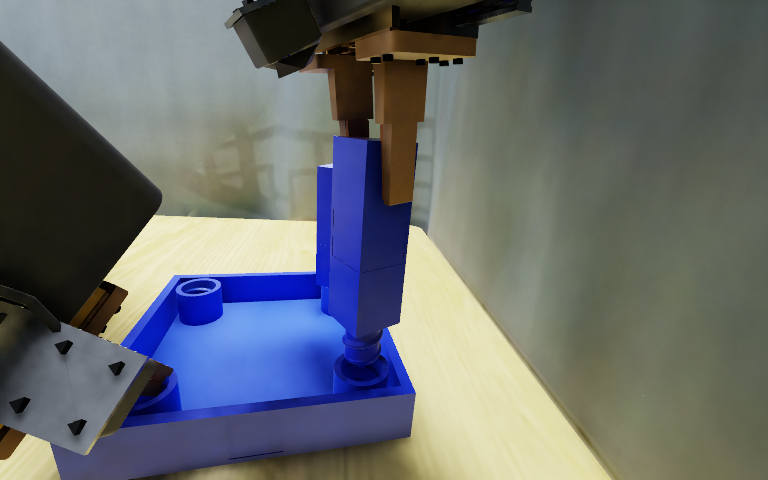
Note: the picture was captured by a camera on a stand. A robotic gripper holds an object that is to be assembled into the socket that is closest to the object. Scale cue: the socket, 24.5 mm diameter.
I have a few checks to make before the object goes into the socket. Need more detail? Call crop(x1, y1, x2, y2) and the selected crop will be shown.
crop(260, 240, 440, 420)
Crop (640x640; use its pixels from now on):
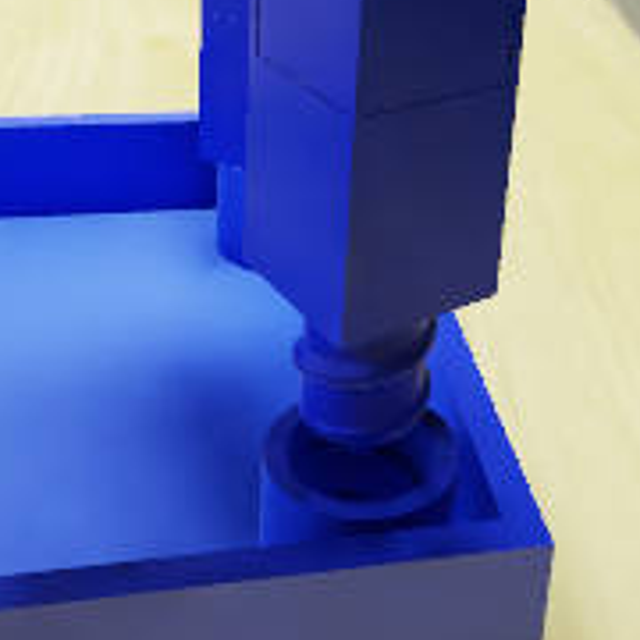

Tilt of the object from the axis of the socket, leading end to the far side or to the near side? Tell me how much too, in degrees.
0°

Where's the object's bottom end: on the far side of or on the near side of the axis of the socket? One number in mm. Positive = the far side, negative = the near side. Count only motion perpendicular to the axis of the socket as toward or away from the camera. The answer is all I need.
8

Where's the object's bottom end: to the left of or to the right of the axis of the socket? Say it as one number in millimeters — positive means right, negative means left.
-1

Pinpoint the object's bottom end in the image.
(359,409)

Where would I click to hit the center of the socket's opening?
(361,449)

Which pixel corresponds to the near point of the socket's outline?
(358,503)

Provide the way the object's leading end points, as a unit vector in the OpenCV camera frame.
[-0.08, 0.95, 0.31]

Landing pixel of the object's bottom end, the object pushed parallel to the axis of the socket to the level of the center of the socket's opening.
(359,417)
